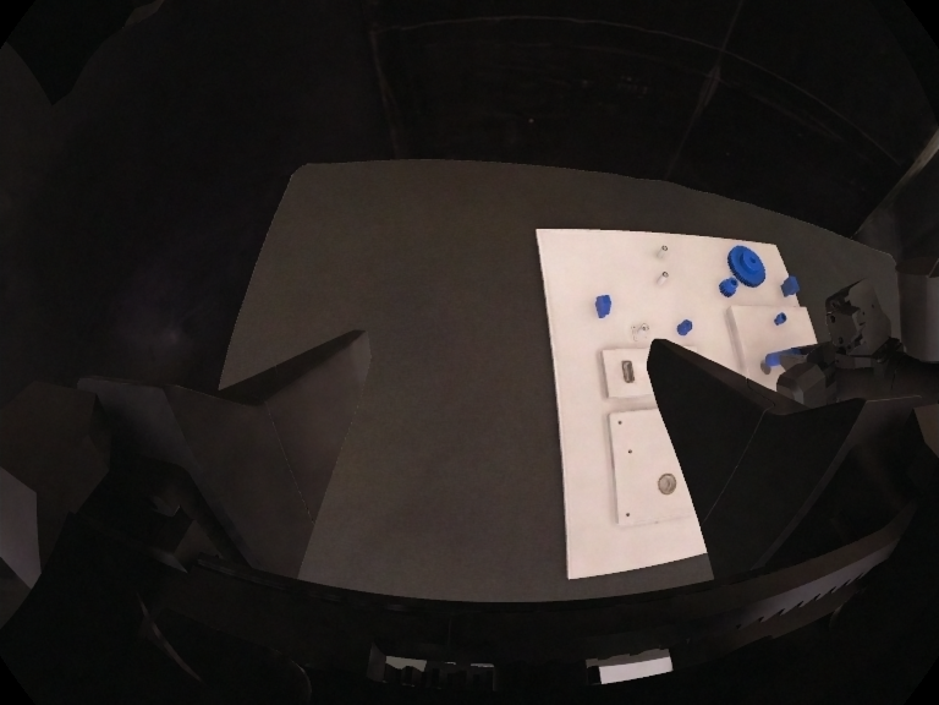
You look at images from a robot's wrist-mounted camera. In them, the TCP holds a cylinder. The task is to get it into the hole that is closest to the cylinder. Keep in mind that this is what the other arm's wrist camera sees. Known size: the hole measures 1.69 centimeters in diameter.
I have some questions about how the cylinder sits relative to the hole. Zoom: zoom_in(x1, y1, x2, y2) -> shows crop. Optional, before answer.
zoom_in(720, 300, 850, 430)
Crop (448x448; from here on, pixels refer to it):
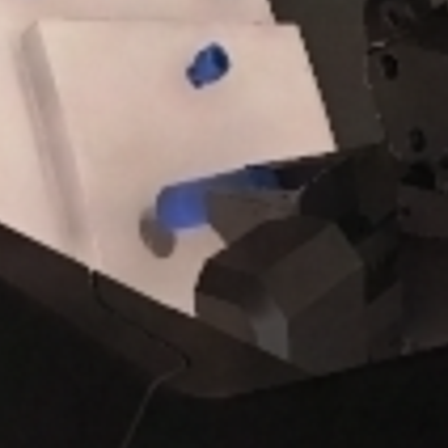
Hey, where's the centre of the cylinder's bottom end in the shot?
[171, 208]
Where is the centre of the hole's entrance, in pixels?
[158, 233]
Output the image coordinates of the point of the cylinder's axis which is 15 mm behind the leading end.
[198, 203]
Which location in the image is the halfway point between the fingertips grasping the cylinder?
[223, 197]
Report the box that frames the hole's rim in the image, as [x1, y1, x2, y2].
[140, 209, 175, 257]
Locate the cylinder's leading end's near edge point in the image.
[156, 216]
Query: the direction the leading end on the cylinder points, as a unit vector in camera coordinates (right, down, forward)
[0.05, 0.13, 0.99]
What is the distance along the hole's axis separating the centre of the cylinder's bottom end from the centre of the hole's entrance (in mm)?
11.6 mm
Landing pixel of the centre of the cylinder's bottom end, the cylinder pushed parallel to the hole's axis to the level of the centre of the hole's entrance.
[151, 219]
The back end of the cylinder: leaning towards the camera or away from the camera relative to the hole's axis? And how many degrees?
Unclear from this view: probably between 33° towards and 1° towards. I'd look again from closer, or from another side.
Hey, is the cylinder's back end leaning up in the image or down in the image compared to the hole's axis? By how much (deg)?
Down, 12°
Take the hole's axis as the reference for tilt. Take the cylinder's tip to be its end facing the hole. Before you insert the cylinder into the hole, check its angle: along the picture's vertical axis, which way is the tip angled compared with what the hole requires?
Up
